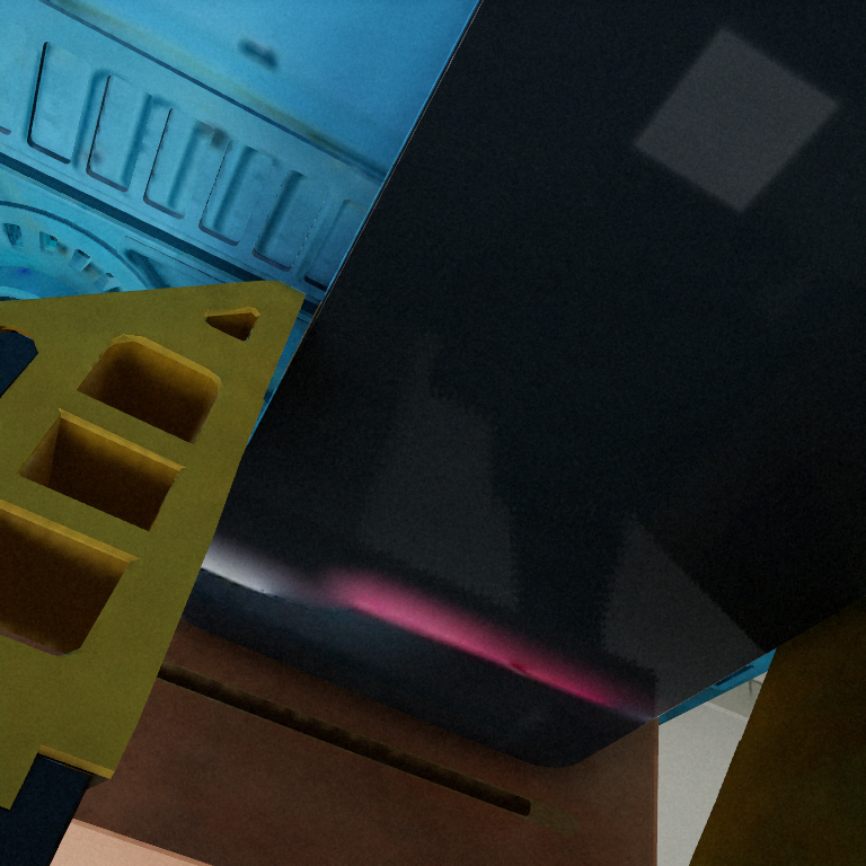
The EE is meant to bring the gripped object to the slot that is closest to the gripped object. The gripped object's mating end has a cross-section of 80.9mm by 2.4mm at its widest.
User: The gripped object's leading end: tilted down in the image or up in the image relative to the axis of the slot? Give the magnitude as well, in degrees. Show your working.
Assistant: Leading end at (369, 695)
50 mm back along its center line: (503, 565)
If it were straight, that would be at (503, 571)
The difference has a component of 6.5 px up in the image
At about 6.14 px/mm, that's 6.5 / 6.14 = 1.1 mm
Its rear end leans asin(1.1 / 50) = 1° that way, so its leading end points down in the image
=> Down, 1 degree
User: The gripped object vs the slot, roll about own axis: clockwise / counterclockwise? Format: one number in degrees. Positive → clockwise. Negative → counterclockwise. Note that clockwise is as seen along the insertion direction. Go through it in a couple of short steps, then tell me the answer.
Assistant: Across its leading end, its midline runs from (177, 617) to (544, 766)
Matched to the slot, that would run from (176, 619) to (544, 764)
So it's rolled about 1° clockwise
=> 1
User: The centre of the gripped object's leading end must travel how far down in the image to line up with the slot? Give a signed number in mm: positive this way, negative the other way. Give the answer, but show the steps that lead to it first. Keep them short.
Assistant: Leading end at (369, 695), slot at (329, 733)
Gap along the axis ≈ 1.9 mm
Pushed straight in, it lands at (365, 698)
Its miss has a component of 40.9 px up in the image
Scale that way ≈ 5.46 px/mm
Offset = 40.9 / 5.46 = 7.5 mm
=> 7.5
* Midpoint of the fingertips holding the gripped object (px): (589, 461)
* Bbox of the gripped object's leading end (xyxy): [178, 614, 543, 768]
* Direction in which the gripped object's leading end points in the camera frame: [-0.43, 0.57, 0.70]
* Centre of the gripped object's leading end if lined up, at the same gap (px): (333, 730)
